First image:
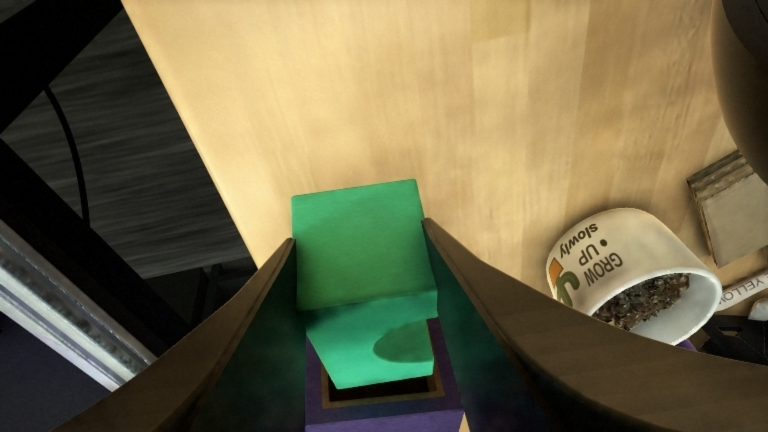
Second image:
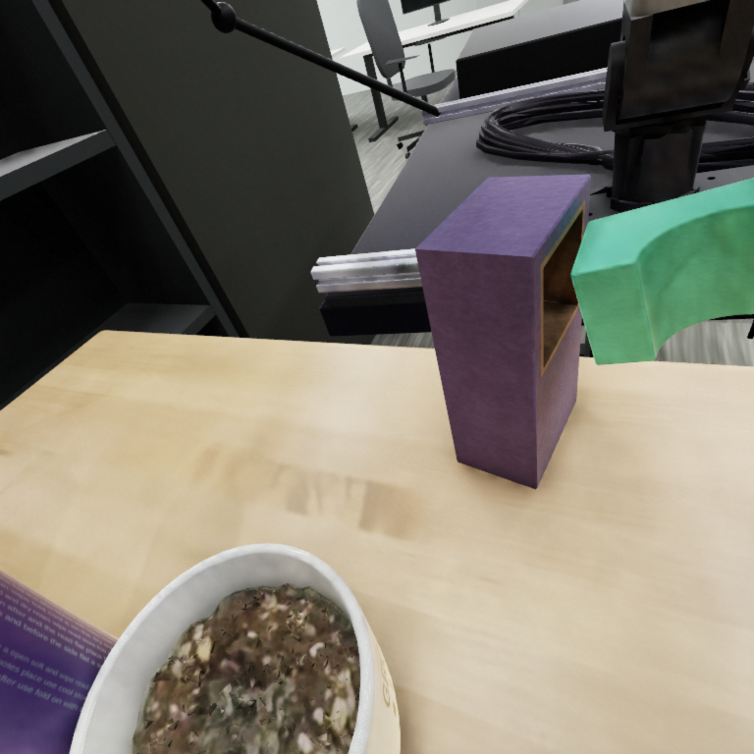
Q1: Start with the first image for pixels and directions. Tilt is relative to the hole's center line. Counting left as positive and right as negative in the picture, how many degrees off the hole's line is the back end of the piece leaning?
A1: 4.6°
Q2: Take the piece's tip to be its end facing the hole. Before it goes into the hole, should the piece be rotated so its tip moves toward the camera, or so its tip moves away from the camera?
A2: It should be rotated so its tip moves toward the camera.
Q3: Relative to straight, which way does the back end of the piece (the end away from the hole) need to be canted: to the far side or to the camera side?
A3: Far side
